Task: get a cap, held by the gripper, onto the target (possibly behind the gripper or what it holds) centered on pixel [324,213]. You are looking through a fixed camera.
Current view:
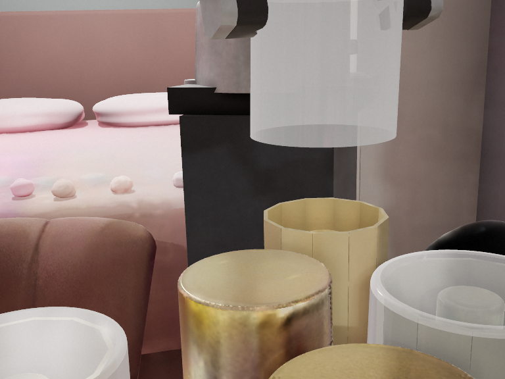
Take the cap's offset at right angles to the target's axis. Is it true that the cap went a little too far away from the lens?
Yes
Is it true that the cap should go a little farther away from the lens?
No
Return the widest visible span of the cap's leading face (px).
145
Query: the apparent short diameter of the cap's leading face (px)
23
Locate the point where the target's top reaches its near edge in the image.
[324, 233]
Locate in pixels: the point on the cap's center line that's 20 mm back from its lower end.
[323, 75]
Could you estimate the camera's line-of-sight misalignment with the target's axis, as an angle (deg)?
73
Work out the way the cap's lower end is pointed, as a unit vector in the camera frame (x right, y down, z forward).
[0.02, 0.97, 0.25]
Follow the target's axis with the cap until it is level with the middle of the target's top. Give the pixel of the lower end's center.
[322, 211]
